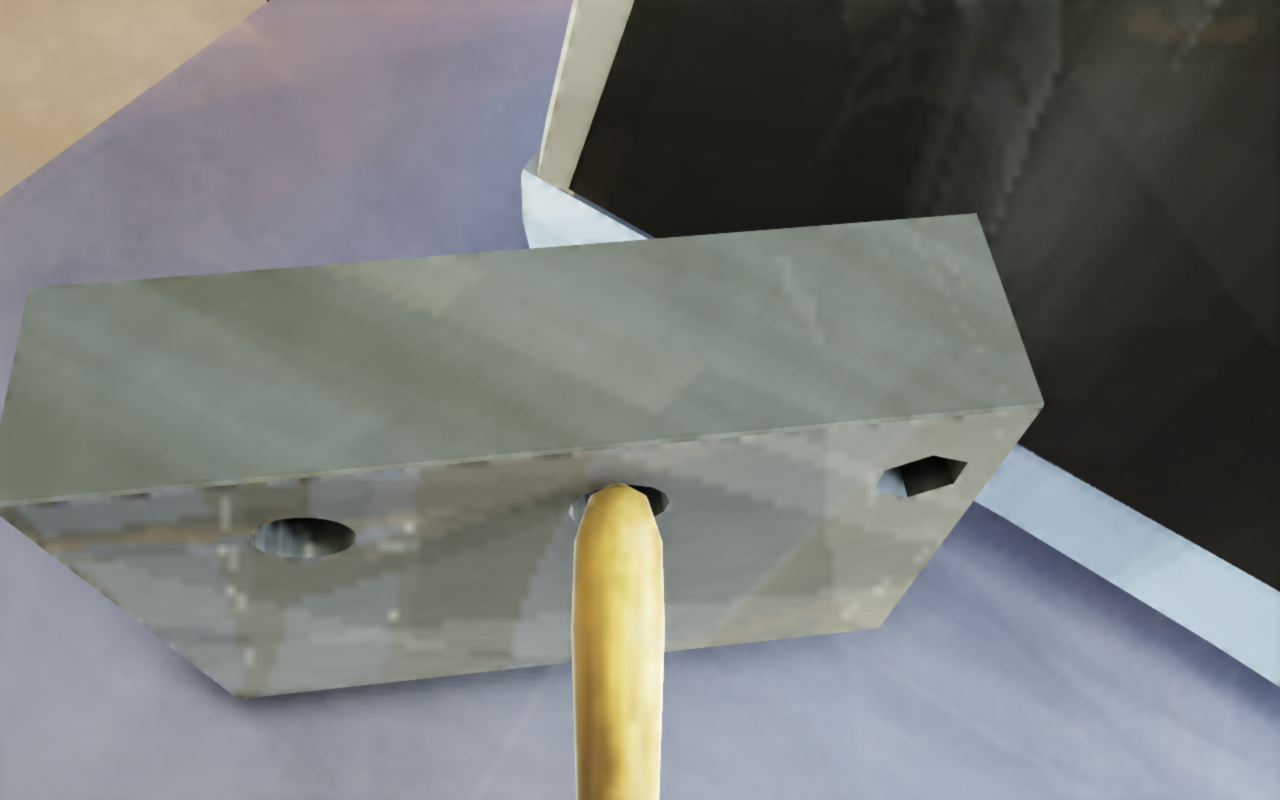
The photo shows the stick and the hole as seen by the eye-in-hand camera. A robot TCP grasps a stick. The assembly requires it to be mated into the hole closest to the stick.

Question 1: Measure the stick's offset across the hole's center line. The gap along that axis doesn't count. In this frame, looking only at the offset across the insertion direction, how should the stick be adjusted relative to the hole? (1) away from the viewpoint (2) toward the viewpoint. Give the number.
1
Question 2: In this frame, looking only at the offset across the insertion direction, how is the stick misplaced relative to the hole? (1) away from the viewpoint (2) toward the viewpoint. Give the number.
2
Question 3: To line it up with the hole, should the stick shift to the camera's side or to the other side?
the other side
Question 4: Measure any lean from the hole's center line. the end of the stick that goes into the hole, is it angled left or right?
right
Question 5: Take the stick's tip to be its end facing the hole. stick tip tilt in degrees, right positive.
6
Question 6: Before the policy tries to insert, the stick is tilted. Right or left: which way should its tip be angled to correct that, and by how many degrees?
Left, 6 degrees
